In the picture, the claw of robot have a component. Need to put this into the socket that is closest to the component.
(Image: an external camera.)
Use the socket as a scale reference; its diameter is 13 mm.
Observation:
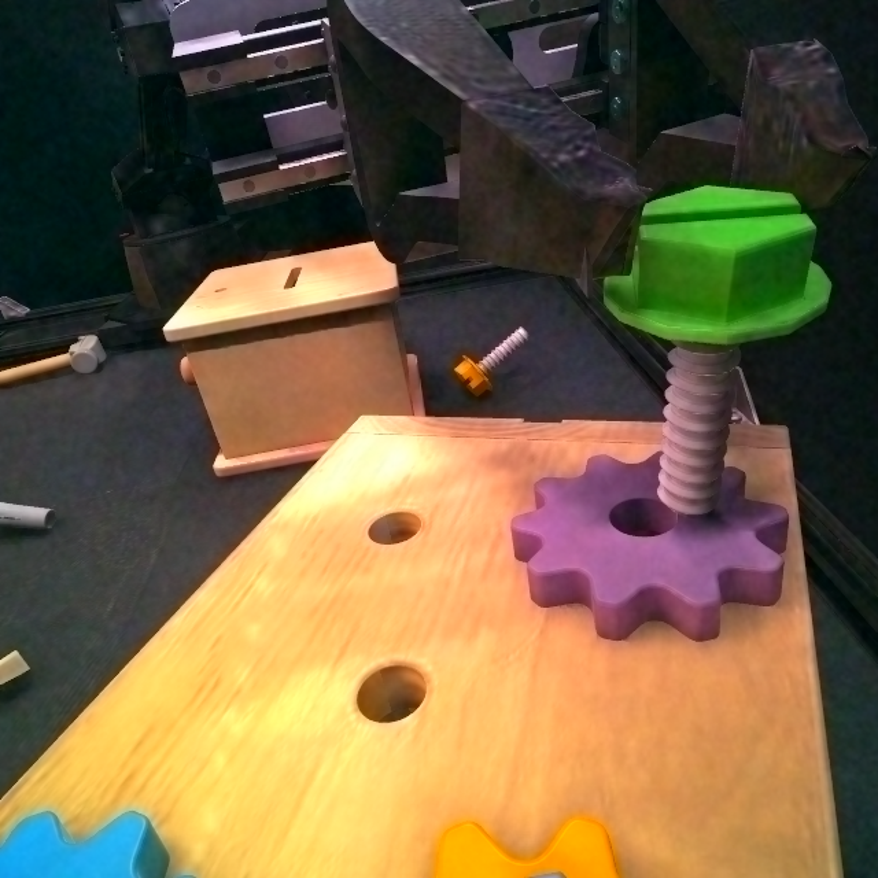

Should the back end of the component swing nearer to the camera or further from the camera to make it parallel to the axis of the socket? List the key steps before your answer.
If it were straight, the component would be seen about 55° from end-on
It's seen about 48° from end-on
Its back end leans 55 - 48 = 7° nearer to the camera, so its lower end points further from the camera
=> Further
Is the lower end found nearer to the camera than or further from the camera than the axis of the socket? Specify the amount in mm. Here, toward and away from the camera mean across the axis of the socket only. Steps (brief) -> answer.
Lower end at (684, 500), socket at (643, 516)
Gap along the axis ≈ 1.4 mm
Pushed straight in, it lands at (684, 506)
Its miss has a component of 11.2 px further from the camera
Scale that way ≈ 2.85 px/mm
Offset = 11.2 / 2.85 = 3.9 mm
=> 3.9 mm further
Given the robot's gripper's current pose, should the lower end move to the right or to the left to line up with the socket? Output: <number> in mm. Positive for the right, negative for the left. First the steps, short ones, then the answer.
Lower end at (684, 500), socket at (643, 516)
Gap along the axis ≈ 1.4 mm
Pushed straight in, it lands at (684, 506)
Its miss has a component of 41.9 px to the right
Scale that way ≈ 5.15 px/mm
Offset = 41.9 / 5.15 = 8.1 mm
=> -8.1
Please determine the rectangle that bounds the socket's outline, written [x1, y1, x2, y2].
[609, 497, 677, 536]
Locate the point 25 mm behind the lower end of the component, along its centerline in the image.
(696, 399)
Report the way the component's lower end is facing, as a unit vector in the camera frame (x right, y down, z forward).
[0.13, 0.79, 0.60]
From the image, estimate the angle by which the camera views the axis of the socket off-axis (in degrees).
54
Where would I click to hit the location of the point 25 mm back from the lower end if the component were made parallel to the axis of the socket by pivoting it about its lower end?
(685, 390)
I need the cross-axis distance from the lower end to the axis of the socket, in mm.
9.0
